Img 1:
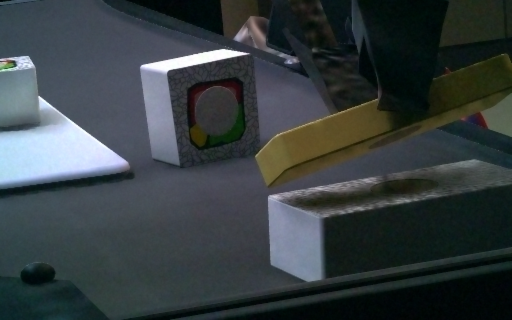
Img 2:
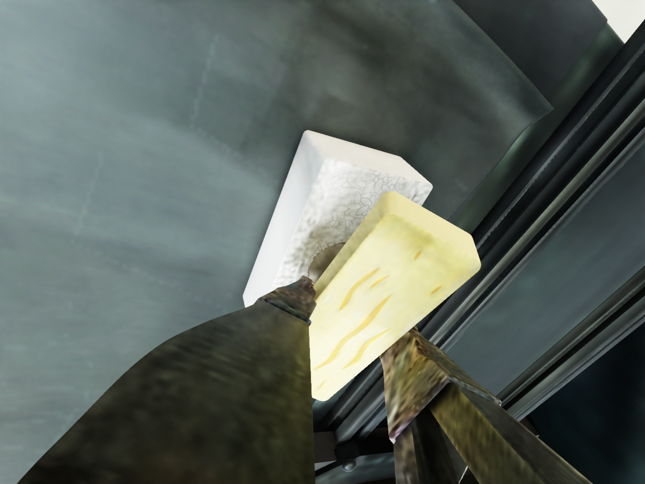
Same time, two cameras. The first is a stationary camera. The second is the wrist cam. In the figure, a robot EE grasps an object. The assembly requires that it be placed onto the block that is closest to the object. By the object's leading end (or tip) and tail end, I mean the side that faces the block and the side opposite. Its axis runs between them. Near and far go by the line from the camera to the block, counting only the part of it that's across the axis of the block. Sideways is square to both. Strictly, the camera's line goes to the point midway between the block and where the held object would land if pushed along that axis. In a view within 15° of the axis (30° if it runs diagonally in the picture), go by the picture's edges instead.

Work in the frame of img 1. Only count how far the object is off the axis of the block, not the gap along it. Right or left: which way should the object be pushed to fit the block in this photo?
It should be pushed to the right.

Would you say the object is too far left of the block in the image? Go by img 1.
Yes

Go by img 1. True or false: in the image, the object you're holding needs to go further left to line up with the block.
False

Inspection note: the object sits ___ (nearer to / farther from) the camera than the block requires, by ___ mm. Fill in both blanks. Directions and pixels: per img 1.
Nearer to, 0.9 mm

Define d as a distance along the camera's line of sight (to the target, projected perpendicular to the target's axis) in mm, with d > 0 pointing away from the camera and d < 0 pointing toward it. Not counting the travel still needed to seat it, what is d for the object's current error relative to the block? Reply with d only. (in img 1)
-0.9

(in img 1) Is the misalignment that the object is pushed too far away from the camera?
No

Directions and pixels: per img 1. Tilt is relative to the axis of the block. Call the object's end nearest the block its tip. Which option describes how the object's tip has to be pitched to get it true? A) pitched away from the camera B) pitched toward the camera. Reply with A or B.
A

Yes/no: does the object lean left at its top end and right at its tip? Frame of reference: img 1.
yes

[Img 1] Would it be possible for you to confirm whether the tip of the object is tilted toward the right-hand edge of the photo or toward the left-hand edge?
It is tilted toward the right-hand edge.

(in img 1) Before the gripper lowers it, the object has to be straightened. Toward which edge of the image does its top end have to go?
Right
